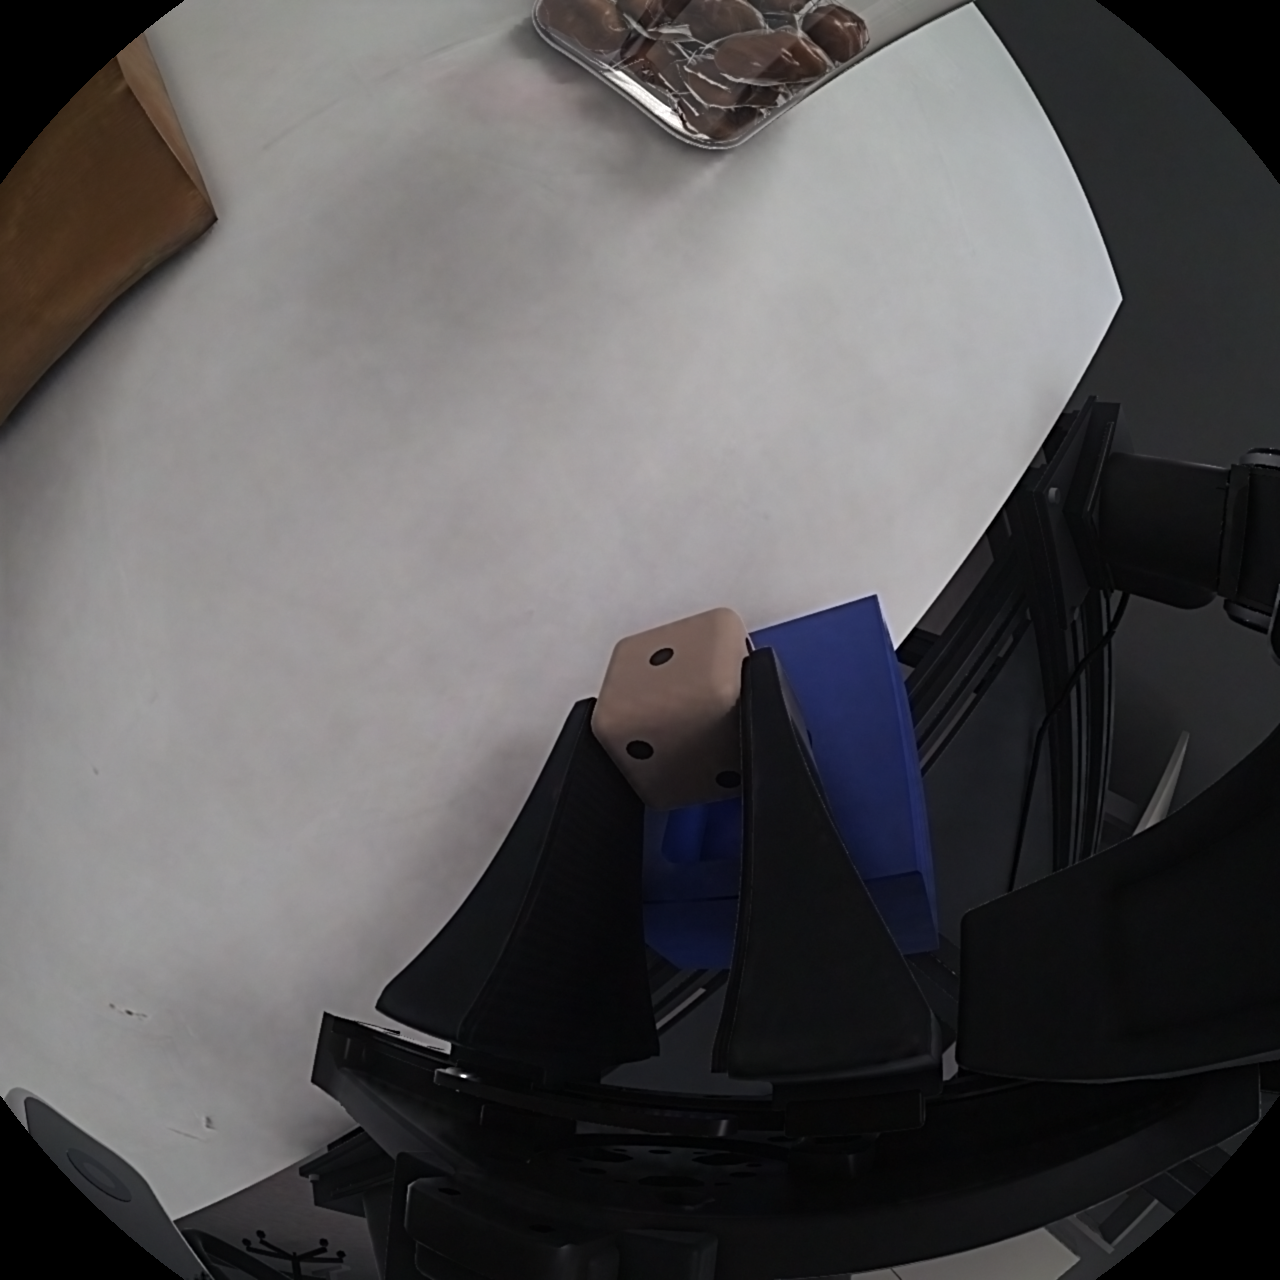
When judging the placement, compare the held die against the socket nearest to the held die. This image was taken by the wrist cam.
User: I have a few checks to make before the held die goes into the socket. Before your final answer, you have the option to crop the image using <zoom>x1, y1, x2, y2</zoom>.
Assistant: <zoom>570, 550, 890, 870</zoom>
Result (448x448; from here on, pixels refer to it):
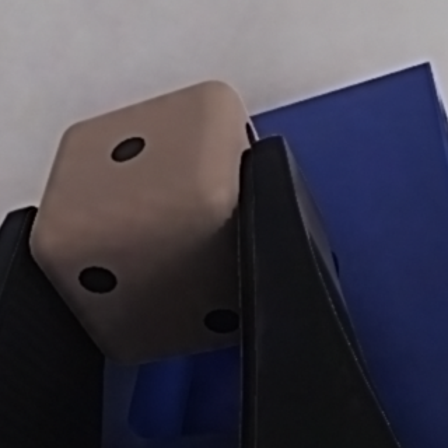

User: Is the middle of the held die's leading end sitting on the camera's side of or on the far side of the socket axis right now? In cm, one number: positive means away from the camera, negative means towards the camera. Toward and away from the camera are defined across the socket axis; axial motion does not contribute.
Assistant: 0.3

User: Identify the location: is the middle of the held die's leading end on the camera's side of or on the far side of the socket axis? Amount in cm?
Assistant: far side, 0.3 cm

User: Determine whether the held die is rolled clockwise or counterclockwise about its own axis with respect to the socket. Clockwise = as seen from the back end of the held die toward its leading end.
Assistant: counterclockwise

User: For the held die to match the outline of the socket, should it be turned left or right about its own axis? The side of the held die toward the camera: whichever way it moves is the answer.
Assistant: left

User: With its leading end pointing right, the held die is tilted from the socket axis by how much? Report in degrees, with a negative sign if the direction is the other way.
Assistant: -3

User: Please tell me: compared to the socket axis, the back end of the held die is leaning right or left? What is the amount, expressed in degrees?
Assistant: right, 3°

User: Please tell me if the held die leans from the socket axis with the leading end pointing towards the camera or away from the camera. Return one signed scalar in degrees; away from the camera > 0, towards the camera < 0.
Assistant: 2

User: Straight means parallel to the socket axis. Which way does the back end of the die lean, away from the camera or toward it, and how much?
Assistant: Toward the camera, 2 degrees.
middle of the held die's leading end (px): [206, 290]
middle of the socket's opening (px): [235, 340]
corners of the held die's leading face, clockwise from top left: [137, 250], [285, 212], [291, 340], [117, 374]
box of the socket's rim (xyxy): [121, 240, 339, 441]
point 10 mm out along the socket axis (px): [211, 303]
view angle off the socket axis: 44°
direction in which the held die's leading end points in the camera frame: [0.44, 0.77, 0.47]
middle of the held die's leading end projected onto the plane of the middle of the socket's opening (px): [230, 328]
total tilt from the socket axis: 3°
